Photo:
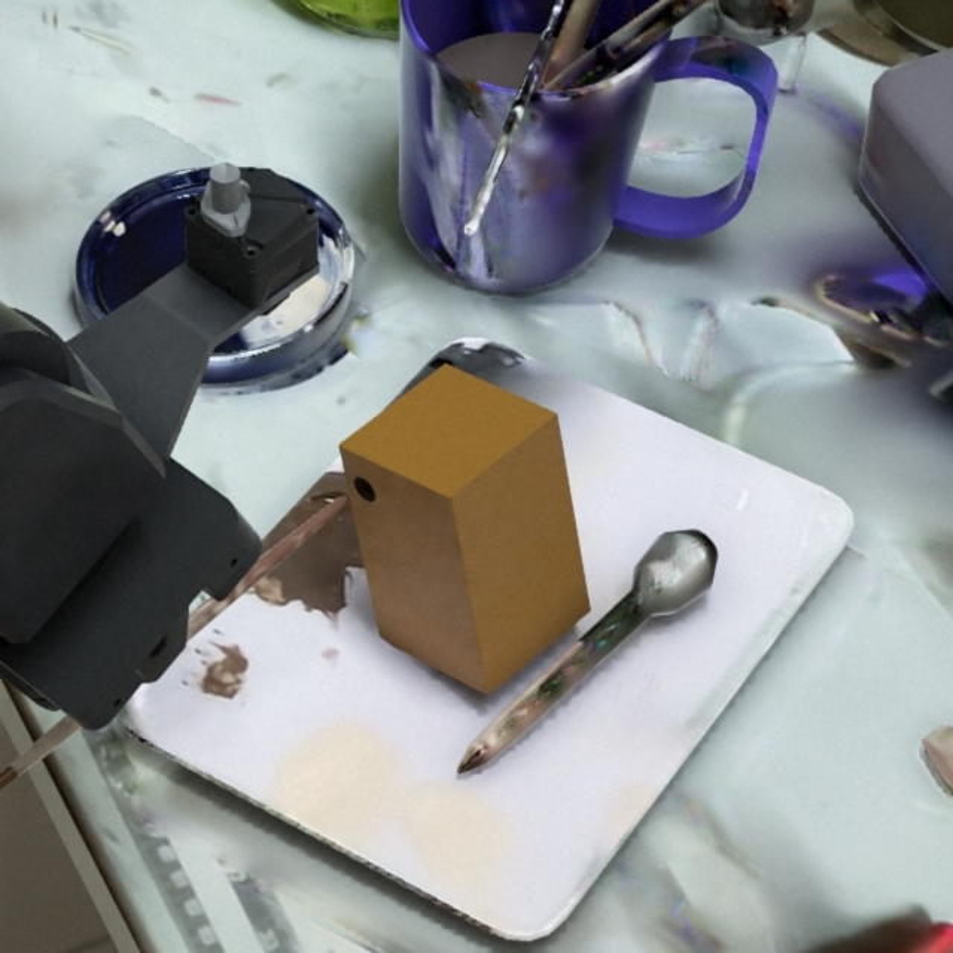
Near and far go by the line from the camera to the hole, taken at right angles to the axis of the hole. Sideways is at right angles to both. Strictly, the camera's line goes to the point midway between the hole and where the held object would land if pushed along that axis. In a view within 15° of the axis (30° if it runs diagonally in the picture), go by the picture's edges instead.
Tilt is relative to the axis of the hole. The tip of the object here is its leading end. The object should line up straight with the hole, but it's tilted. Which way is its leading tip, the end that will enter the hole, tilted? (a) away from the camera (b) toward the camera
b
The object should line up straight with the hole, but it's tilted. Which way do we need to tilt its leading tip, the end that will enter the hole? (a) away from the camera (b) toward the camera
a
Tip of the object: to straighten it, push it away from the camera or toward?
Away
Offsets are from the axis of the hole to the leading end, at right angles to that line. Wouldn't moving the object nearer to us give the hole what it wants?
Yes
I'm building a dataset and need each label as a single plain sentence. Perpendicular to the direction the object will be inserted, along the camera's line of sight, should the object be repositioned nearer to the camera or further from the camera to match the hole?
It should be repositioned nearer to the camera.
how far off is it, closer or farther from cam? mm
farther, 4.9 mm
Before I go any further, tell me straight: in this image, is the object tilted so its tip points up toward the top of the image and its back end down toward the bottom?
Yes
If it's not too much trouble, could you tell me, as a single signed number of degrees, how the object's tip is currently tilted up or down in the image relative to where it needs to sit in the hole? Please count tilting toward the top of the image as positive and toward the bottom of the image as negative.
+1.8°
